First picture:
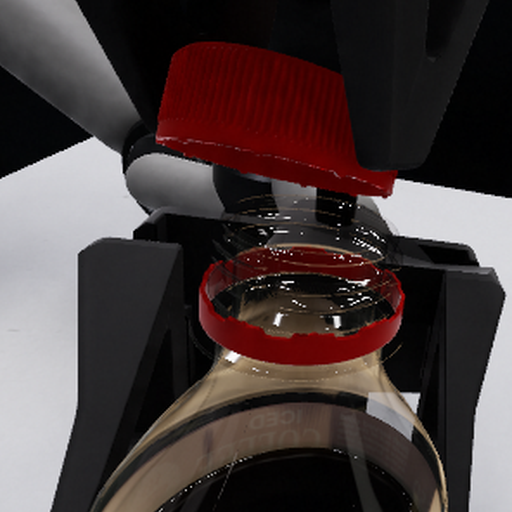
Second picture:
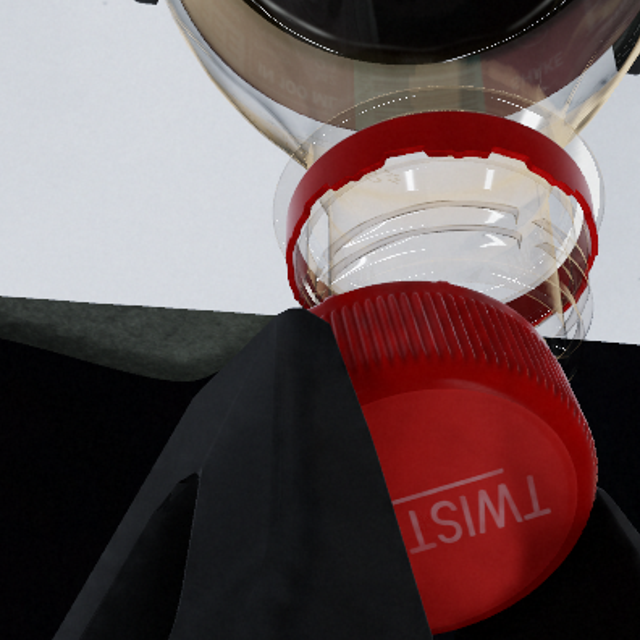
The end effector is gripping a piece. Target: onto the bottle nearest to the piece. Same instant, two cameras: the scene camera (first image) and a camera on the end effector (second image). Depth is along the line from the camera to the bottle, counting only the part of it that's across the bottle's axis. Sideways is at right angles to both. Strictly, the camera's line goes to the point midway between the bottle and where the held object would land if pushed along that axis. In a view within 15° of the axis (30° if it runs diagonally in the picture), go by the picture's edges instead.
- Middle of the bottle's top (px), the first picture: (316, 221)
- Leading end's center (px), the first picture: (285, 175)
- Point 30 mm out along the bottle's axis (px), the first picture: (337, 6)
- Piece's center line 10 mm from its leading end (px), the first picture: (298, 106)
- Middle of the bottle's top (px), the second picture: (447, 361)
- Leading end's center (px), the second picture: (397, 428)
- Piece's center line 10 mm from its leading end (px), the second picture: (418, 500)
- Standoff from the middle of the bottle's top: 6.9 mm
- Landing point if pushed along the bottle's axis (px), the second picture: (395, 364)
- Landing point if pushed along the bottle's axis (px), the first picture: (282, 219)

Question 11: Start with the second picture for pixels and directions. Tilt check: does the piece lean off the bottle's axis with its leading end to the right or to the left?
Left

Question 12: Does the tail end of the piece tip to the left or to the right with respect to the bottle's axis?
Right

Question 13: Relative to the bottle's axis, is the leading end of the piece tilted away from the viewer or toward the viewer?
Away

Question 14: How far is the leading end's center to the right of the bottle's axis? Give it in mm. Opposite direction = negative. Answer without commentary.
-4.8

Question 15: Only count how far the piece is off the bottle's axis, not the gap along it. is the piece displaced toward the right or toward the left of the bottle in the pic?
toward the left

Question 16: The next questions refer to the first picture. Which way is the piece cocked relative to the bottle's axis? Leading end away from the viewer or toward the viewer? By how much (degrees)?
23° toward

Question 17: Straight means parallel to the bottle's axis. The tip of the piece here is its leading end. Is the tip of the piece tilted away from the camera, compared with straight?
No
